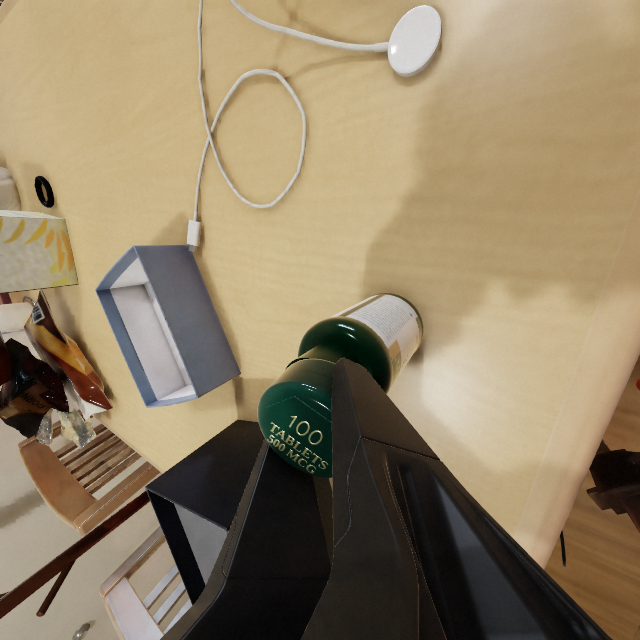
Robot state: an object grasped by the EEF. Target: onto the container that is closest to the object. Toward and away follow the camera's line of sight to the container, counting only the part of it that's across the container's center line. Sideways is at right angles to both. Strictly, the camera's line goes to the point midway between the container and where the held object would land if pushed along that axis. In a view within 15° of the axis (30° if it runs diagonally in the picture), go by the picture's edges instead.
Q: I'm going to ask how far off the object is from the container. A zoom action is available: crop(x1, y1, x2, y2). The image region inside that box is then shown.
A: crop(260, 300, 440, 480)
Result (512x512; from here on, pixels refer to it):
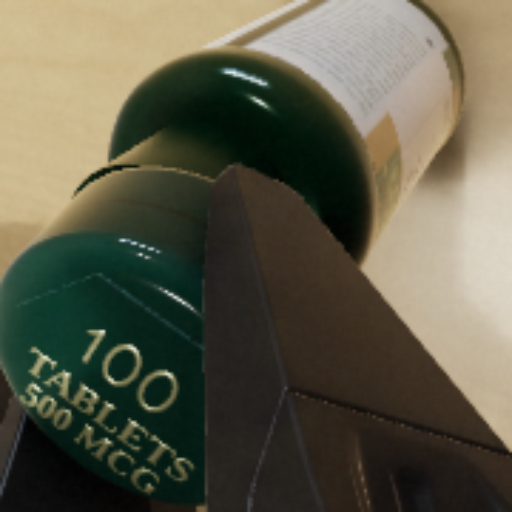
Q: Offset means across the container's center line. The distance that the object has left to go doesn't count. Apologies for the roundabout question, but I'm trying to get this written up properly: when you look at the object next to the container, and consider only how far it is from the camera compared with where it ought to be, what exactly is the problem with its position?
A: It's too close to the camera
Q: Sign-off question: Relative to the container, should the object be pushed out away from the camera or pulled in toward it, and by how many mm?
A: Out away from the camera, 6 mm
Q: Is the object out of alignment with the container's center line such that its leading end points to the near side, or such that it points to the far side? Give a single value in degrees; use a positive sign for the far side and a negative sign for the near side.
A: 1
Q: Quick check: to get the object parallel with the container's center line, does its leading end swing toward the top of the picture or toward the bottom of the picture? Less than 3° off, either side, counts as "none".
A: down
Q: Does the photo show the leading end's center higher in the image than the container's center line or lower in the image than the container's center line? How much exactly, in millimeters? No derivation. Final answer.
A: lower, 6 mm
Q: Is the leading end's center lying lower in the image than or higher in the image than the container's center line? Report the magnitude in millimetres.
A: lower, 6 mm
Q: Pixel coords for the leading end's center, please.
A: (183, 290)
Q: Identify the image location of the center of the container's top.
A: (147, 262)
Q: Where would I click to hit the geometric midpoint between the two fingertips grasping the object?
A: (154, 271)
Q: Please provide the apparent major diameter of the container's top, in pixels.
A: 213 px
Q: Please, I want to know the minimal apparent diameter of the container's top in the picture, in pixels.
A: 151 px
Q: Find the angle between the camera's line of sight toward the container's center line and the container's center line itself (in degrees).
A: 45°
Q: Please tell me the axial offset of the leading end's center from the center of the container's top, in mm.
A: 4 mm
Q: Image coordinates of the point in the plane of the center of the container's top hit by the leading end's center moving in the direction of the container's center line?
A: (198, 275)
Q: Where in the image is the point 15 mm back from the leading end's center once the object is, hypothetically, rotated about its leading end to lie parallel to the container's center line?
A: (120, 352)
